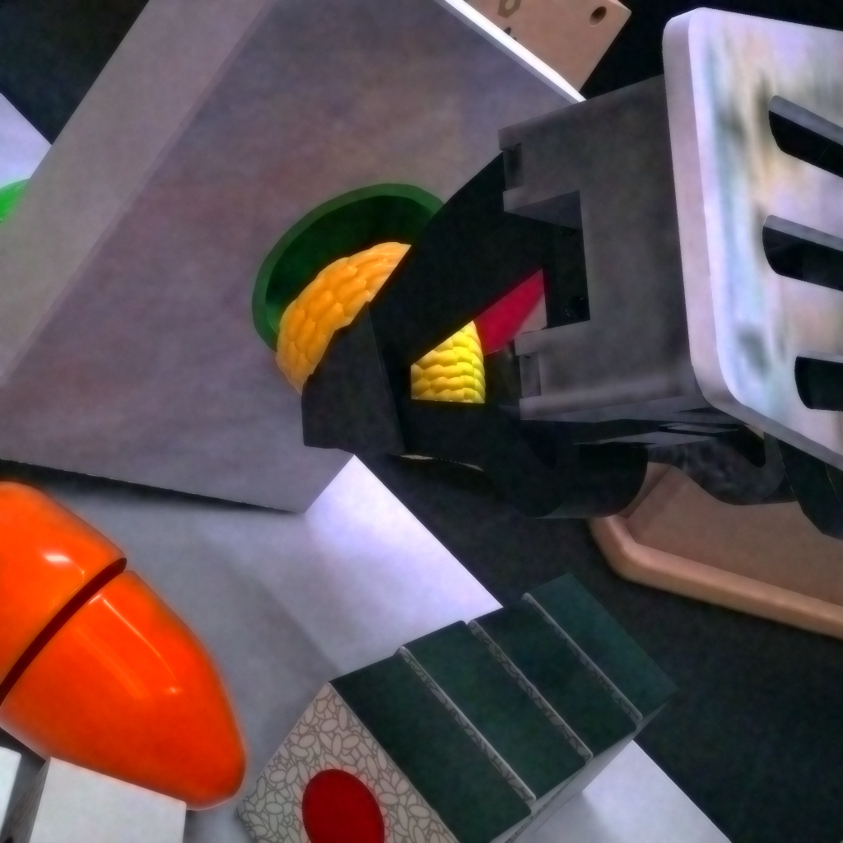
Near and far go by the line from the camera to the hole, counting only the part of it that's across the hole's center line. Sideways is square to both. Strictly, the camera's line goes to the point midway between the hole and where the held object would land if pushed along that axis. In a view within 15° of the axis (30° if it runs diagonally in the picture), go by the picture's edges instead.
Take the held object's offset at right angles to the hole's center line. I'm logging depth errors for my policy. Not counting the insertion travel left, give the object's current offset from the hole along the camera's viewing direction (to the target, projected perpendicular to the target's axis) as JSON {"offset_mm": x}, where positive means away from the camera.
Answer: {"offset_mm": 3.3}
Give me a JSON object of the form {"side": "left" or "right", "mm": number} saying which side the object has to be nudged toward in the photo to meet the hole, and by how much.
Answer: {"side": "right", "mm": 4.3}
